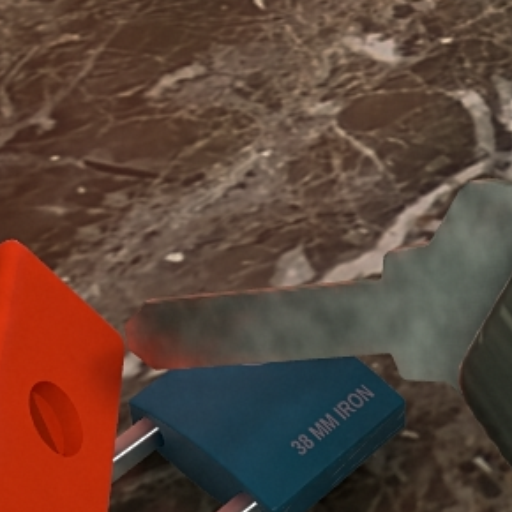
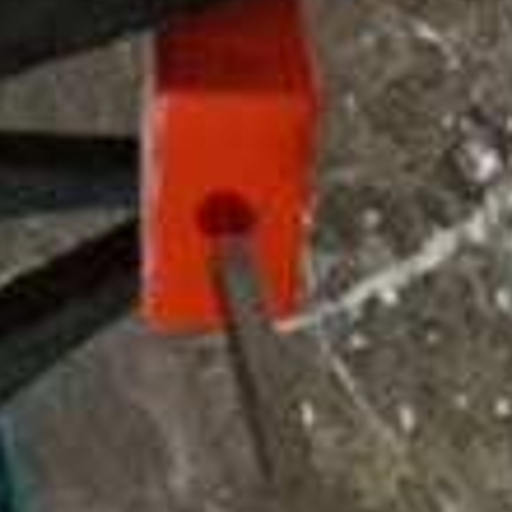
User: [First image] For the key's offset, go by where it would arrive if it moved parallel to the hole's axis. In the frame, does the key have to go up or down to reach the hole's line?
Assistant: It has to go down in the frame.
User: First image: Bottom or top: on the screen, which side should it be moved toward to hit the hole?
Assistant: bottom
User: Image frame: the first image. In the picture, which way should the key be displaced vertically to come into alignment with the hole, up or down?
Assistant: Down
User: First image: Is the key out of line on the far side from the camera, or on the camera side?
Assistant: On the far side from the camera, 3.6 mm.
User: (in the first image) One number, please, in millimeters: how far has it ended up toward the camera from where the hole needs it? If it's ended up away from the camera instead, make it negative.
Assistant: -3.6 mm
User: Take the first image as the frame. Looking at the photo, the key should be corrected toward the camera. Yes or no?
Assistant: Yes
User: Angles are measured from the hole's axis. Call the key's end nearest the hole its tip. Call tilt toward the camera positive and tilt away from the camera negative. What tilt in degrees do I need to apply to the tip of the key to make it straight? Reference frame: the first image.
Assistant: +4°
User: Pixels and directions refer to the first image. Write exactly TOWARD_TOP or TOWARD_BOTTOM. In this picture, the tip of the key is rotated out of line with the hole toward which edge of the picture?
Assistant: TOWARD_TOP
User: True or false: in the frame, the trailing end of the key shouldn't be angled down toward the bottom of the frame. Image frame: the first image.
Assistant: True
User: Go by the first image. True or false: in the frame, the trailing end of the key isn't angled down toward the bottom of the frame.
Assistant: False
